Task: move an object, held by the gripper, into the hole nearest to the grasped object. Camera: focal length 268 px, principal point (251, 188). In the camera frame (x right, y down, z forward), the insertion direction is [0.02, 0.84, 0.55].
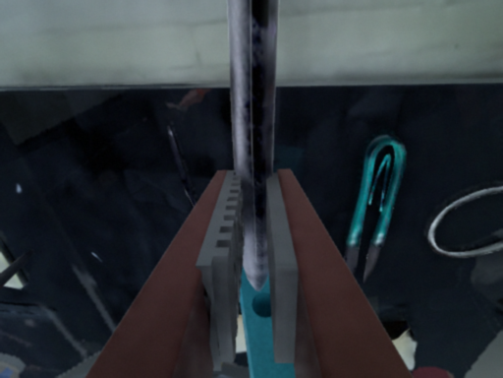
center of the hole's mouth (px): (264, 304)
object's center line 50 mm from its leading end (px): (254, 175)
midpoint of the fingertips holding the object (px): (254, 202)
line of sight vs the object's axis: 35 degrees
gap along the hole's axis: 14.1 mm
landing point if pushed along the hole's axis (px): (258, 311)
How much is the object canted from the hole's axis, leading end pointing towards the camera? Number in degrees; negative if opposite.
-1
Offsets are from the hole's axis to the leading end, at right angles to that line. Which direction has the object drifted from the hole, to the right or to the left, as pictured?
It has drifted to the left.
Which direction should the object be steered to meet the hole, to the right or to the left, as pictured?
It should be steered to the right.
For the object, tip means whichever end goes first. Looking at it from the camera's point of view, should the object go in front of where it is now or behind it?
behind
